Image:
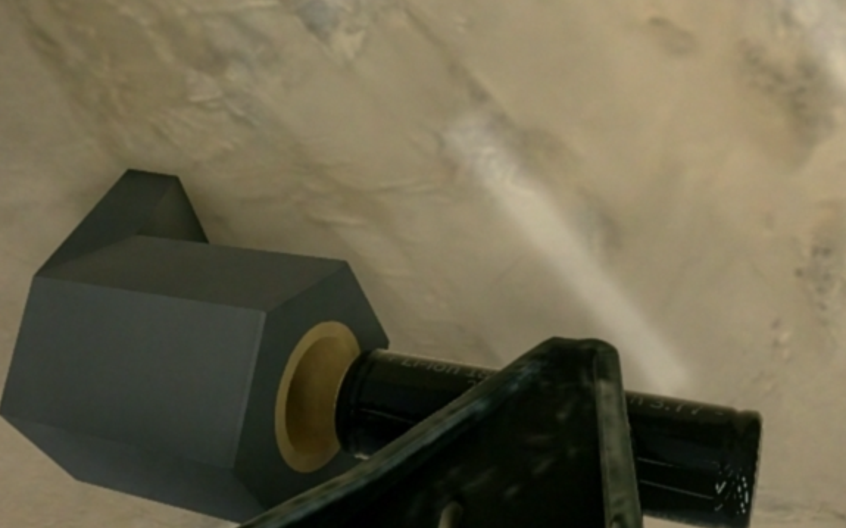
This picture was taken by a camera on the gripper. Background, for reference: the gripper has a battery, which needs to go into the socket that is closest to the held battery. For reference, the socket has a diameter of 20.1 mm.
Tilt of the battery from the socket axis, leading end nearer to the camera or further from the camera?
nearer
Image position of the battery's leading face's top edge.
[367, 347]
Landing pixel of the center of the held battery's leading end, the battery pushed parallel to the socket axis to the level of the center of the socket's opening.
[341, 397]
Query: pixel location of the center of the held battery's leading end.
[355, 399]
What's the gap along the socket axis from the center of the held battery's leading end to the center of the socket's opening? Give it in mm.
2.8 mm
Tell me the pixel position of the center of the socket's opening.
[322, 396]
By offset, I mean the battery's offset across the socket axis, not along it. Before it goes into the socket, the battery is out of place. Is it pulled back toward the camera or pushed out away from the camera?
Pushed out
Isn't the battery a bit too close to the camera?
No
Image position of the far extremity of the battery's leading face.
[378, 404]
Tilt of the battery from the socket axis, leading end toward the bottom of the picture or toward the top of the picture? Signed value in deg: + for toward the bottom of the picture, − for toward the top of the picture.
0
